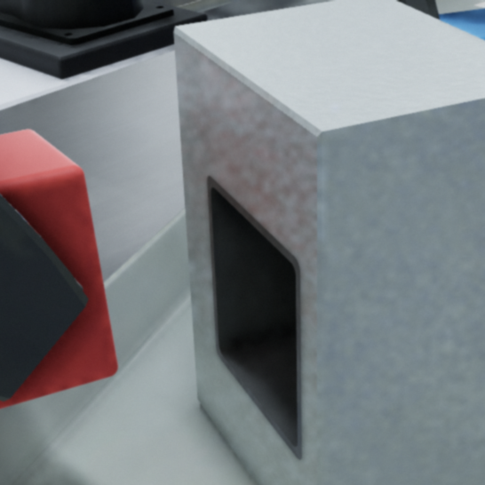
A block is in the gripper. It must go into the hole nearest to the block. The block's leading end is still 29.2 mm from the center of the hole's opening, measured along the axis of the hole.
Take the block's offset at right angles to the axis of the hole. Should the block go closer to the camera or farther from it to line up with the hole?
Closer
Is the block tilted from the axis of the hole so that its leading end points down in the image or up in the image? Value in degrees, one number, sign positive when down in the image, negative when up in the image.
-1
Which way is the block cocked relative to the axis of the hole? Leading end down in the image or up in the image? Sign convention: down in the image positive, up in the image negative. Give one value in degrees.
-1
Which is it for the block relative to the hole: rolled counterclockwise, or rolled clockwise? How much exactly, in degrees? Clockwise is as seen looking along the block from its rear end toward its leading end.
9 degrees counterclockwise
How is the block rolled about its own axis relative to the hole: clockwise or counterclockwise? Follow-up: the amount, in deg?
9 degrees counterclockwise
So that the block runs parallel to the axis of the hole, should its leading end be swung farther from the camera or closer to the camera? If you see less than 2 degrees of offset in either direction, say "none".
none
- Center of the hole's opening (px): [252, 314]
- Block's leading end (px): [76, 245]
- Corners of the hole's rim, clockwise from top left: [210, 184], [295, 267], [297, 451], [219, 350]
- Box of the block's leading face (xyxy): [33, 126, 122, 376]
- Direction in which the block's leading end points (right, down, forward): [0.91, -0.24, 0.33]
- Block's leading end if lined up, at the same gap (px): [104, 353]
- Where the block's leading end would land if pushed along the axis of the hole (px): [225, 211]
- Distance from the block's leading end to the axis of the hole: 20.0 mm
